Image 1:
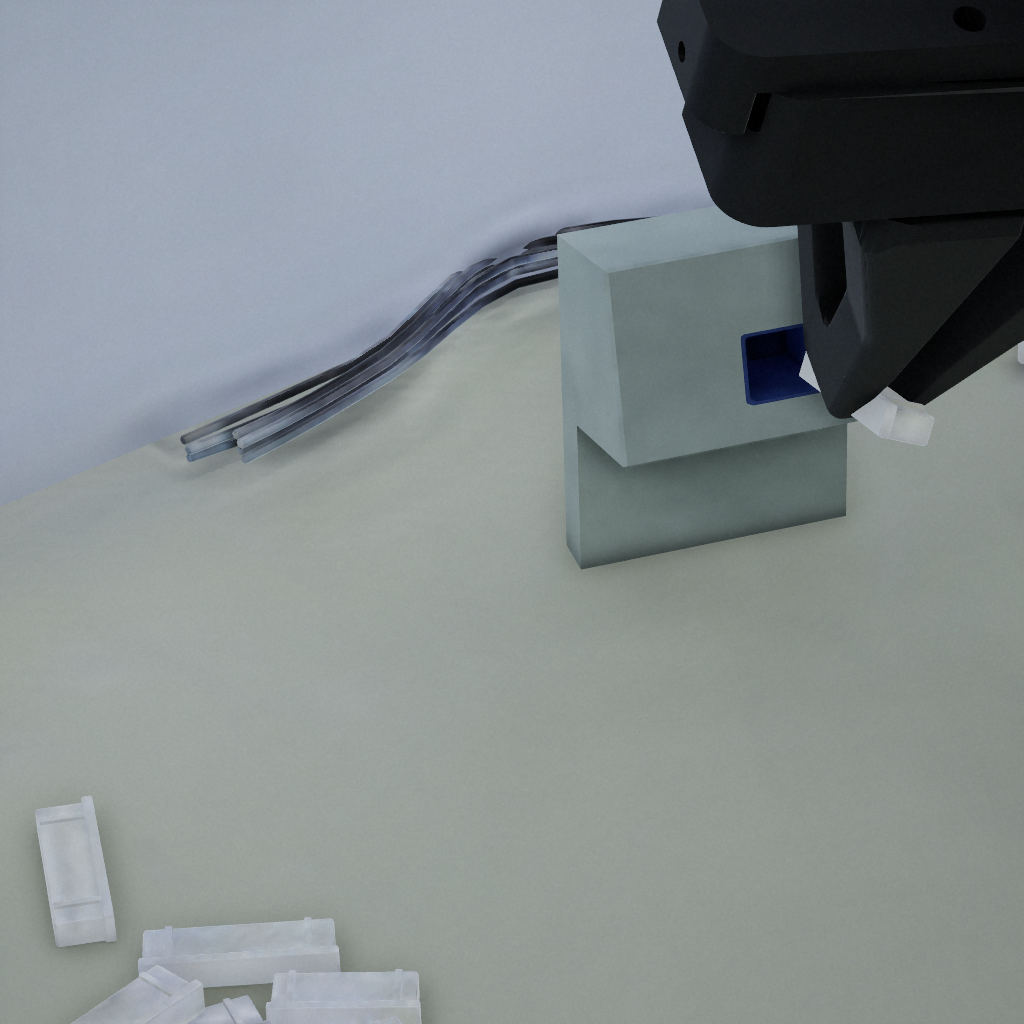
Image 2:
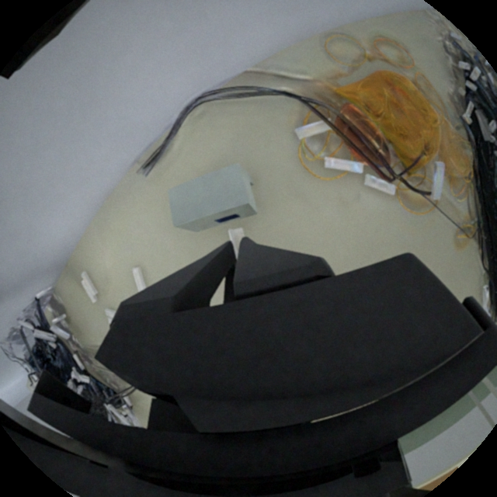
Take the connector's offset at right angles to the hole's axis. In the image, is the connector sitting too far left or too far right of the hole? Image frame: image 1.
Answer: Right
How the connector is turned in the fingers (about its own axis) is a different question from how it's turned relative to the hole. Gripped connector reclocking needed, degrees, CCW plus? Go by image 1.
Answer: +16°
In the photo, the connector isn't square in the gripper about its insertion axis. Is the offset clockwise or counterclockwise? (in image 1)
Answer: Clockwise
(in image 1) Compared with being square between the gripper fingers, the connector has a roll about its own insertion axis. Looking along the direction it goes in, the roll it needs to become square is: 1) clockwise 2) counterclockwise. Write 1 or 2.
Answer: 2
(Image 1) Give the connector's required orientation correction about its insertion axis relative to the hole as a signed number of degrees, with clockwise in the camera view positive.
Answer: -22°
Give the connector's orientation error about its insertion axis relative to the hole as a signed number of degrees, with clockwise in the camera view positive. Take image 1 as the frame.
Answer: 22°
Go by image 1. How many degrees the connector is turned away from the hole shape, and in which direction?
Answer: 22° clockwise
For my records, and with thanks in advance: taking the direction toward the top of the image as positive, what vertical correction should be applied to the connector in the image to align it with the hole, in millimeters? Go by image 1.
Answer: -1.2 mm
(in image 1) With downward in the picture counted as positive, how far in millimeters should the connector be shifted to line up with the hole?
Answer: +1.2 mm
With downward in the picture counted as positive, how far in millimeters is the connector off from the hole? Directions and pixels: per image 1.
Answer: -1.2 mm
